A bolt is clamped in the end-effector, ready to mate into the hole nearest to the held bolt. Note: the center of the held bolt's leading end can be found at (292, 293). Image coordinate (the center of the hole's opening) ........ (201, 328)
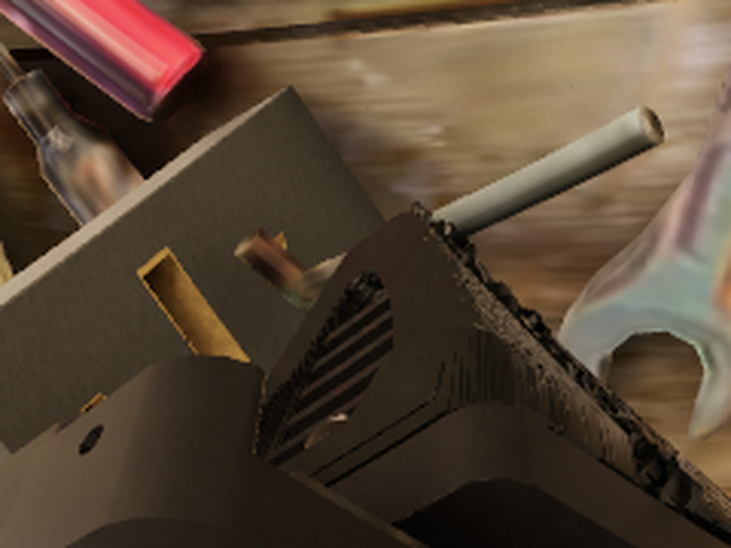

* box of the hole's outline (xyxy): [141, 253, 258, 402]
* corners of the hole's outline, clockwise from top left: (141, 276), (169, 253), (258, 374), (234, 402)
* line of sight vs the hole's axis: 42 deg
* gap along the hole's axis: 18.6 mm
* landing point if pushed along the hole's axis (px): (227, 319)
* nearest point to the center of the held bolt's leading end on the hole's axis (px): (266, 302)
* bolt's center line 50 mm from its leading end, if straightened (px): (512, 196)
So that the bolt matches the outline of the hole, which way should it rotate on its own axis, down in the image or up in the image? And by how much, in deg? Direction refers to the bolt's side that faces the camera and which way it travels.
up, 15 deg
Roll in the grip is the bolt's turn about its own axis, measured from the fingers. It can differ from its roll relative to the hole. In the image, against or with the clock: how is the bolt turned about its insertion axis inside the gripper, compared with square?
with the clock
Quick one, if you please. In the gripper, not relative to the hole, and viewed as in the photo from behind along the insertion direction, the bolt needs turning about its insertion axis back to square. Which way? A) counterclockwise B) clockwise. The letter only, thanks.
A
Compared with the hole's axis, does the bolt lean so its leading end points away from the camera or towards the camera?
away
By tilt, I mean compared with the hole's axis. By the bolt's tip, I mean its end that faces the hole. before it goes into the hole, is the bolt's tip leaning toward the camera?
no
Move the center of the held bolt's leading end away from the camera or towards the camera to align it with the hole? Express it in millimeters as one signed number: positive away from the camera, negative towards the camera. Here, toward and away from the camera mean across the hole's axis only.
-7.3
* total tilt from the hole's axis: 7 deg
